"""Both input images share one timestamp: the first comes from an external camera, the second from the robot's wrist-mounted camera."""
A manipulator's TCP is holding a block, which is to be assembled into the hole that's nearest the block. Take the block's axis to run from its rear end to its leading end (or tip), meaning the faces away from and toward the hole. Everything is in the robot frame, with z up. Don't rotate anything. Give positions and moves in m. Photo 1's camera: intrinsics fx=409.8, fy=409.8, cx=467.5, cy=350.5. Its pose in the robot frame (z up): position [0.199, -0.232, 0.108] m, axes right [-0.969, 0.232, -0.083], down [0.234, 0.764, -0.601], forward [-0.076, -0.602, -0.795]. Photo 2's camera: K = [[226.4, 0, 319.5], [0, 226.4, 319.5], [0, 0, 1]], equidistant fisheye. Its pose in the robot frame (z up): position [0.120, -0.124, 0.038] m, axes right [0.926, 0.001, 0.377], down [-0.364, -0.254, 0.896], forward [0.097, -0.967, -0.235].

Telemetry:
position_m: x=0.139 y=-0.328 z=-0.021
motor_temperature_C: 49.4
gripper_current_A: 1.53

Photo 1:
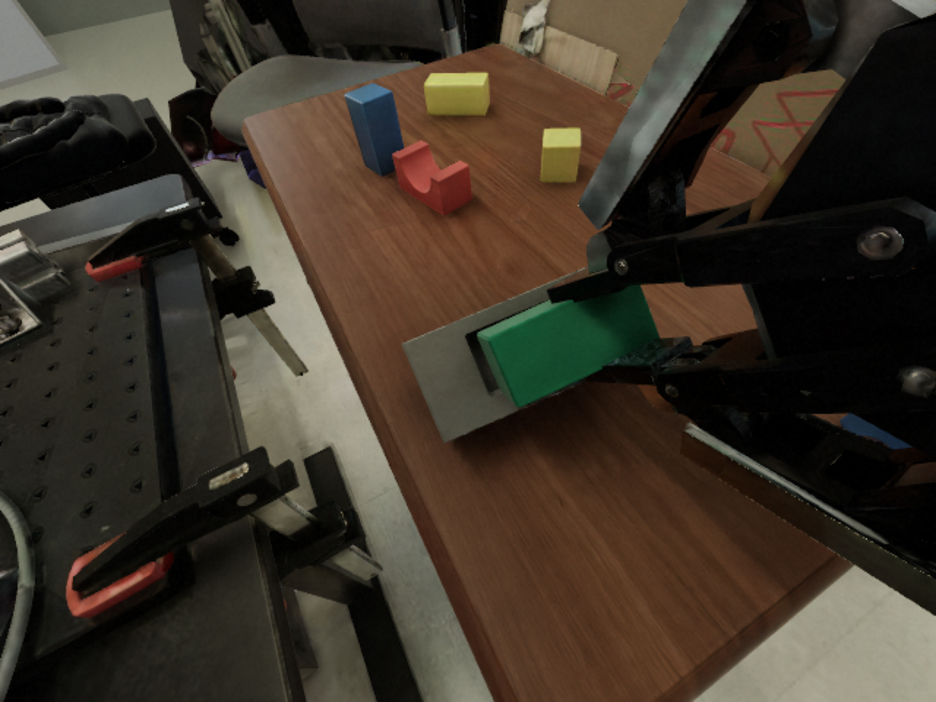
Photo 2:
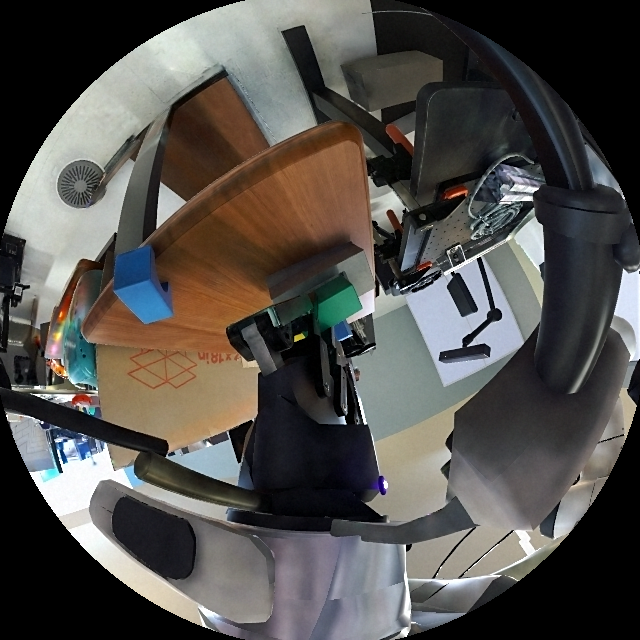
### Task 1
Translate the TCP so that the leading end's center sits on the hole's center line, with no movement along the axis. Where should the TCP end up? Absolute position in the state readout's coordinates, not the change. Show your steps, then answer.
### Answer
Now at x=0.139 y=-0.328 z=-0.021
Move by x=0.004 y=0.001 z=-0.001
x: 0.139 + 0.004 = 0.143
y: -0.328 + 0.001 = -0.327
z: -0.021 - 0.001 = -0.022
Answer: x=0.143 y=-0.327 z=-0.022
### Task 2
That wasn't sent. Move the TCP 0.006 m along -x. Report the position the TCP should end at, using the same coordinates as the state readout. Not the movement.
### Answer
x=0.133 y=-0.328 z=-0.021
